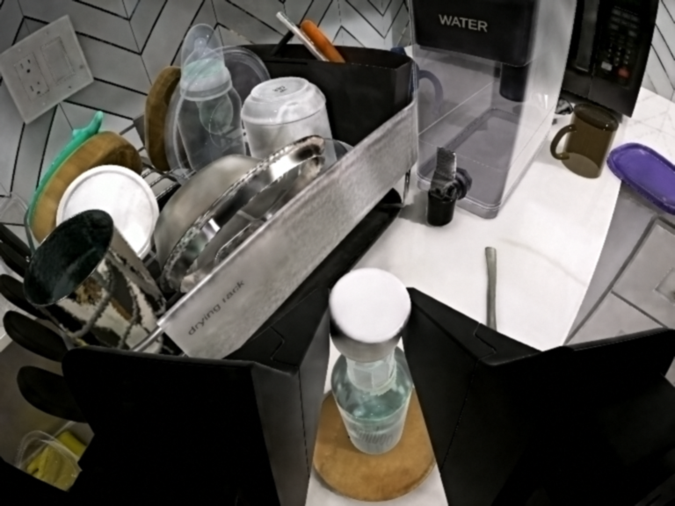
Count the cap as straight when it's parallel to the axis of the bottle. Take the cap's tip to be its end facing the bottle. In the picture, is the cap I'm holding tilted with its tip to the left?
Yes

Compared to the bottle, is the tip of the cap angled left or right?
Left.

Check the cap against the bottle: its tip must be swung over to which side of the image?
Right

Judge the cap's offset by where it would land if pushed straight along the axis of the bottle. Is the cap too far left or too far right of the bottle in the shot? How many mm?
Left, 1 mm

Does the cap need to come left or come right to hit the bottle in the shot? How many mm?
Right, 1 mm

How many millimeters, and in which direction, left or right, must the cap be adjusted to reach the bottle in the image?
1 mm, right

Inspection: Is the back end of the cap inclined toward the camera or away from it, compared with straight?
The back end is inclined 10.0° toward the camera.

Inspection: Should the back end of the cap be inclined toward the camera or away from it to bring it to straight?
The back end should be inclined 10.0° away from the camera.
